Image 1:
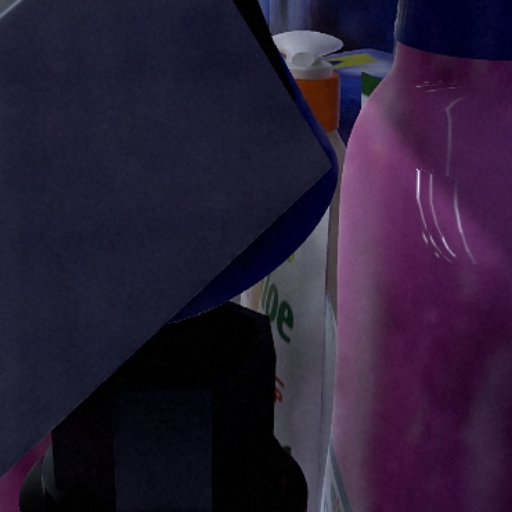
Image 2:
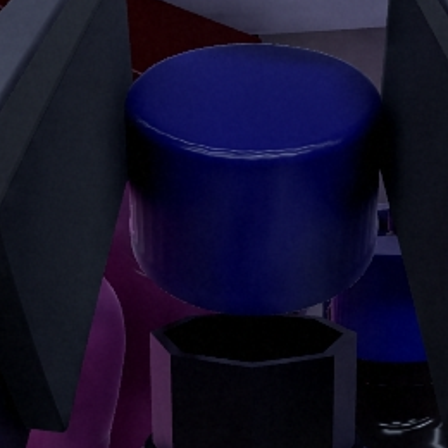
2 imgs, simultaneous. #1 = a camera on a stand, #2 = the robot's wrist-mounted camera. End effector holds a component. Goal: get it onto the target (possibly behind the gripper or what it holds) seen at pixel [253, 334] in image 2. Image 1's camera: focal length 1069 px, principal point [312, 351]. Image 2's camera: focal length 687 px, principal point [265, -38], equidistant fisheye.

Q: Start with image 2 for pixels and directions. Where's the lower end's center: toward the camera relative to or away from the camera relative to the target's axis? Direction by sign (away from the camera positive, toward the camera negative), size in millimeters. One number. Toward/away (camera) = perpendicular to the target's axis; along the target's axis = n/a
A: +4
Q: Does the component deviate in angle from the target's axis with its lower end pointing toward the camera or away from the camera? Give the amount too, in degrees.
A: Away, 31°
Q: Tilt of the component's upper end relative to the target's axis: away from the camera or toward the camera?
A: Toward
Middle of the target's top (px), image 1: [164, 336]
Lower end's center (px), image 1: [201, 220]
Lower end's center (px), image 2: [254, 232]
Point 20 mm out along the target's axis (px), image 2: [253, 162]
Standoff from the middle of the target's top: 12 mm
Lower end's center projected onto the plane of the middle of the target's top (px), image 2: [254, 325]
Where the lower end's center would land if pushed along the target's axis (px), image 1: [200, 329]
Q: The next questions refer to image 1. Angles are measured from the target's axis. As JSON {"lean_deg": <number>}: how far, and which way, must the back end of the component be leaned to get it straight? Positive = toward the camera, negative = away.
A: {"lean_deg": -13}
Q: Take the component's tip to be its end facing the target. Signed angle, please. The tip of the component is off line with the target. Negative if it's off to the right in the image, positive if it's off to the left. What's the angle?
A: -28°
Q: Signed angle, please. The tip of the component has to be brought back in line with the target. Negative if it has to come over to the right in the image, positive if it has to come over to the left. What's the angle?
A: 28°
